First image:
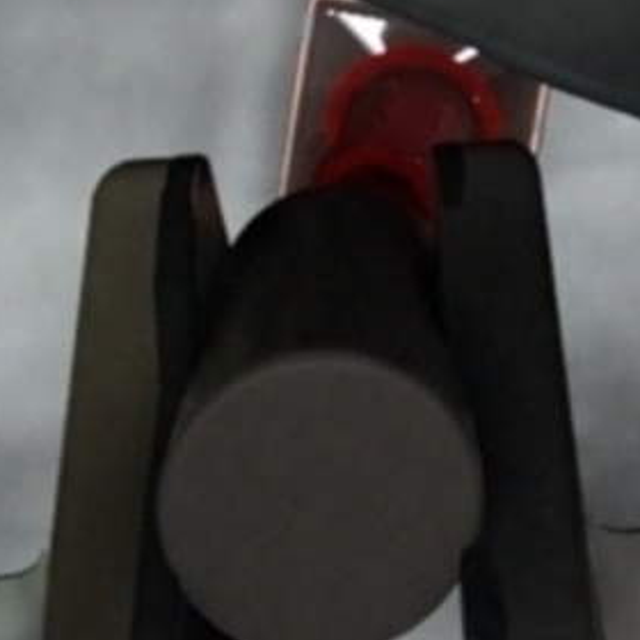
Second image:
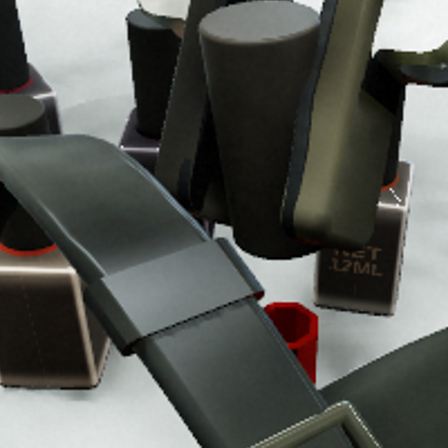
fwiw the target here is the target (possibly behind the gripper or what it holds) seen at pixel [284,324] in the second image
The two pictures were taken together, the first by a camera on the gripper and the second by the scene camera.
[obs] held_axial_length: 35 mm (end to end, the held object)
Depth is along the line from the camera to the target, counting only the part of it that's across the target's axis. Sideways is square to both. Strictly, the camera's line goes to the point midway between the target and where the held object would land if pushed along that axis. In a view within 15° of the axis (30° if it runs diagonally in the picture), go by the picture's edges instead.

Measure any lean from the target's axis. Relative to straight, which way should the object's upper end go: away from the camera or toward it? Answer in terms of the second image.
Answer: Its upper end should go toward the camera.
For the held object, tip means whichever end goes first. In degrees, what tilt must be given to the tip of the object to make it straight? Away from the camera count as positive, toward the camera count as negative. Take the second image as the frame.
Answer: +3°
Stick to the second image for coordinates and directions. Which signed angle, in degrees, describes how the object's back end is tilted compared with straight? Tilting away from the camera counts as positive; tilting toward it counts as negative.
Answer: +3°
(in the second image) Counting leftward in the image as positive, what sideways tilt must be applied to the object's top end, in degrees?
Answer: -7°
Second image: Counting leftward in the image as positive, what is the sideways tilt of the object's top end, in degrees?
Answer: 7°
